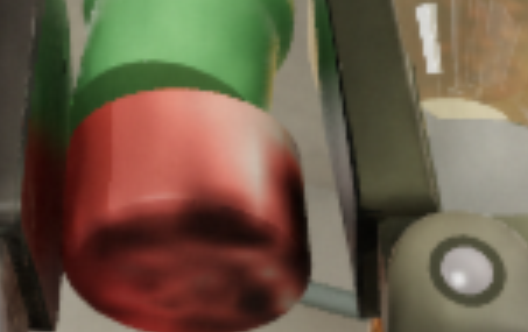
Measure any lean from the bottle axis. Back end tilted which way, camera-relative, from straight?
Away from the camera.
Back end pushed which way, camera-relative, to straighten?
Toward the camera.
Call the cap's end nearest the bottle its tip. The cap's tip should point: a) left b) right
b
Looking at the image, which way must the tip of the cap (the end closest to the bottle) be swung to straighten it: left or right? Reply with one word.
right
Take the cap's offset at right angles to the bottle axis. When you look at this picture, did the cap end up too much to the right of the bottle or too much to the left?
right
